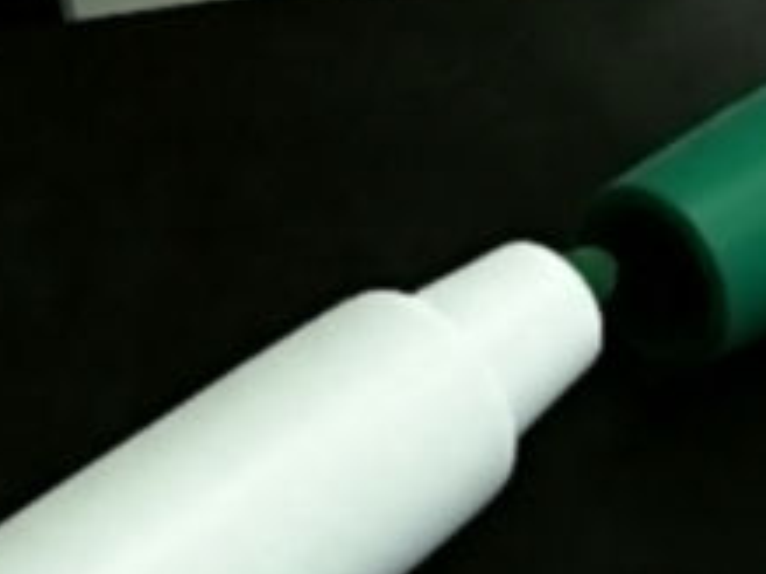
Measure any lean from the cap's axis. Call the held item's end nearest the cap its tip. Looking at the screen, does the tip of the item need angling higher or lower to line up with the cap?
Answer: Lower
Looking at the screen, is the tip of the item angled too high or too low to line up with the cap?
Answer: Too high
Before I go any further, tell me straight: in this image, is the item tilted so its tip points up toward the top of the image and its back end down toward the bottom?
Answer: Yes
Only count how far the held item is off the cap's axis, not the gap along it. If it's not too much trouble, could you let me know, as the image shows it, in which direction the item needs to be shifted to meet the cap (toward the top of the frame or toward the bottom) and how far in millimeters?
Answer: Toward the bottom of the frame, 2.7 mm
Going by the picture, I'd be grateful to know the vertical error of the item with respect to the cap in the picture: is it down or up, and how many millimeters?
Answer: Up, 2.7 mm
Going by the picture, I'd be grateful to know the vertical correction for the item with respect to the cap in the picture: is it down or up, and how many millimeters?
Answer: Down, 2.7 mm
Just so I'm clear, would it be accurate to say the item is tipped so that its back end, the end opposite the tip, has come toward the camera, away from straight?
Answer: Yes
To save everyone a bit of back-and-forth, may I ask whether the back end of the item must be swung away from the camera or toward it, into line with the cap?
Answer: Away
